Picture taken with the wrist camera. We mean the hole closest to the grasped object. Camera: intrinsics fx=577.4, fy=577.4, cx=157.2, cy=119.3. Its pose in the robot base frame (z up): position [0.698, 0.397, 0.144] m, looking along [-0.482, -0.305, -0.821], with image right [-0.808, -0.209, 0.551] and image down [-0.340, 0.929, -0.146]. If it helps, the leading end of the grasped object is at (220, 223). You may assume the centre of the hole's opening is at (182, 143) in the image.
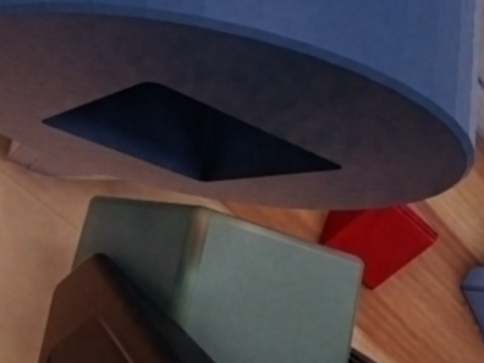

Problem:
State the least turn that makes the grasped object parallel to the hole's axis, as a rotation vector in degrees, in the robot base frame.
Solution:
[5, 0, -1]
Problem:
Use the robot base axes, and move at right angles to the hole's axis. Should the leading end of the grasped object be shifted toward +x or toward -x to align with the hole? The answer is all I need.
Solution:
+x
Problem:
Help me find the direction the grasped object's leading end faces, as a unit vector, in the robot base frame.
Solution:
[0.01, -1.00, 0.09]
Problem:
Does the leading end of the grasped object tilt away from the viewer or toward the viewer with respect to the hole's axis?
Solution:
toward
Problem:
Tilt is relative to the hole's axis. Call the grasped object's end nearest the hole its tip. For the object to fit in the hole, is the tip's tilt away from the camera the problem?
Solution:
No
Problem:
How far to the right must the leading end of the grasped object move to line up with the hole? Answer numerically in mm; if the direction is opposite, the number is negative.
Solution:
-8
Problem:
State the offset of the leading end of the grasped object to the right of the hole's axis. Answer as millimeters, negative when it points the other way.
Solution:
8
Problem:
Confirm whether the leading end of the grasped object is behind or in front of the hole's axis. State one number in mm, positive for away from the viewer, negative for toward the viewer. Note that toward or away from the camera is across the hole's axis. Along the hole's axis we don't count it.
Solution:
3
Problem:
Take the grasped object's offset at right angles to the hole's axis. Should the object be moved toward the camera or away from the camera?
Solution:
toward the camera
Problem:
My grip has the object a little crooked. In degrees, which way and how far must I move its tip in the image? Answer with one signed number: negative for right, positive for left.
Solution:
3°
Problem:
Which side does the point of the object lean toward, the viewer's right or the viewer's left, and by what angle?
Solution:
The viewer's right, 3°
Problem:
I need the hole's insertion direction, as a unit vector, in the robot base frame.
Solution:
[0.00, -1.00, 0.00]
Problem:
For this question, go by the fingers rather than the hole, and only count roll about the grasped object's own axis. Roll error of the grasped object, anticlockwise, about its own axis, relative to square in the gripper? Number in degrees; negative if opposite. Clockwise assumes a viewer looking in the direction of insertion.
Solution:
-1
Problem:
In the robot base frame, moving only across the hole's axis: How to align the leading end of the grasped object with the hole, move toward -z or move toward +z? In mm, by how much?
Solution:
2 mm -z
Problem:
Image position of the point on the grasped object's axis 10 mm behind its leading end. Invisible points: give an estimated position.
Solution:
(204, 292)
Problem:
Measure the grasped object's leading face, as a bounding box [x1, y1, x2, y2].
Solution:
[88, 191, 369, 259]
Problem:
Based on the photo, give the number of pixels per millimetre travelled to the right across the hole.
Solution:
6.8
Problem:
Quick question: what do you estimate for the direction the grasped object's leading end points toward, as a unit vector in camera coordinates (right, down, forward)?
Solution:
[0.25, -0.94, 0.23]
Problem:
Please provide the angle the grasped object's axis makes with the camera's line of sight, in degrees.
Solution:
85
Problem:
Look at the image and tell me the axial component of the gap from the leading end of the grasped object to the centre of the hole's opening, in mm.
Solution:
10
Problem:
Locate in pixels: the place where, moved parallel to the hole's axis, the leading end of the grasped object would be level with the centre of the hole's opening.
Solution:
(232, 159)
